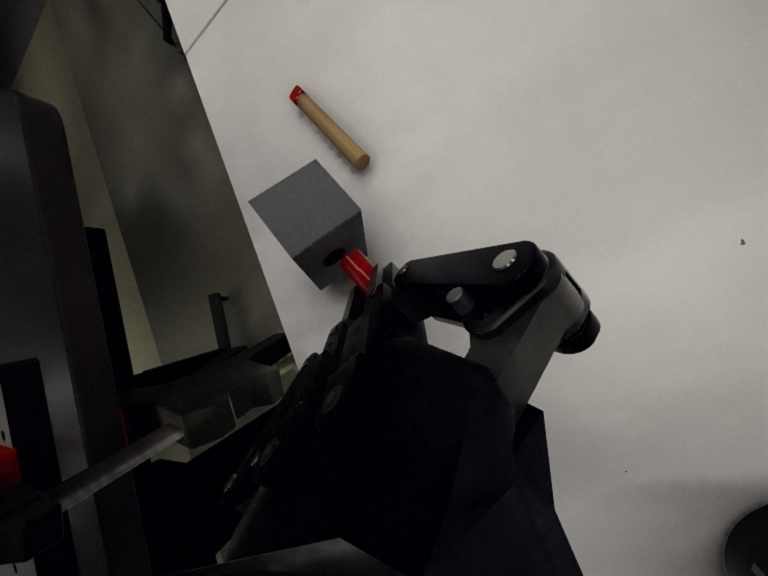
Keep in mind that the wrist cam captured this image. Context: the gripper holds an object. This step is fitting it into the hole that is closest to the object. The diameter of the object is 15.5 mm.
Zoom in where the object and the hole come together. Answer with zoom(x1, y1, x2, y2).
zoom(300, 200, 400, 300)
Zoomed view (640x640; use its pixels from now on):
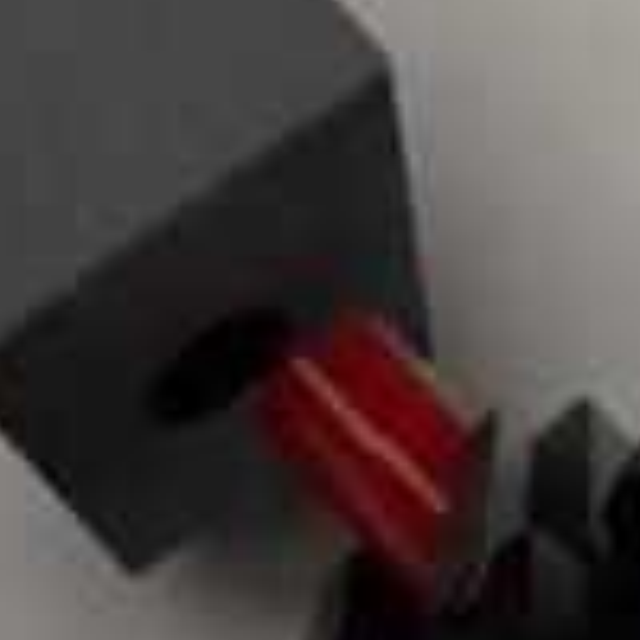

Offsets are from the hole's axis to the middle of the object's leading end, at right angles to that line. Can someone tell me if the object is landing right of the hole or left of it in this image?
It's landing right of it.

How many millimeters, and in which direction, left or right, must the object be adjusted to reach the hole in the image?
7 mm, left

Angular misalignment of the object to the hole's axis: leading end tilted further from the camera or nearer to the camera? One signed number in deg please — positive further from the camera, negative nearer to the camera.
-2.8

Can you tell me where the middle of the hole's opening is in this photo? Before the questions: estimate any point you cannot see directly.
(218, 367)

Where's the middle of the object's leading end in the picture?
(319, 370)

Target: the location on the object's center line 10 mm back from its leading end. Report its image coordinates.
(384, 447)

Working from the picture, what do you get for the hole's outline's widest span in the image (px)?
169

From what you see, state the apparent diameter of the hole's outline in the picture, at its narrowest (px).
71

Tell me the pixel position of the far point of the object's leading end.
(334, 391)

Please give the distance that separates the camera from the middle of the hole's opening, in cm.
15.7 cm

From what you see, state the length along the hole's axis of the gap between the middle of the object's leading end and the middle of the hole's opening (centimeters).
0.6

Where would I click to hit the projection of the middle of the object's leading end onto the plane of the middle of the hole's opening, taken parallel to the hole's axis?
(283, 327)

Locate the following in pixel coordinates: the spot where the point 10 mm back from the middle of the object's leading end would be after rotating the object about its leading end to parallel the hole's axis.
(382, 446)

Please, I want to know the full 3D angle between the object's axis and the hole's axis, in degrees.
2.9
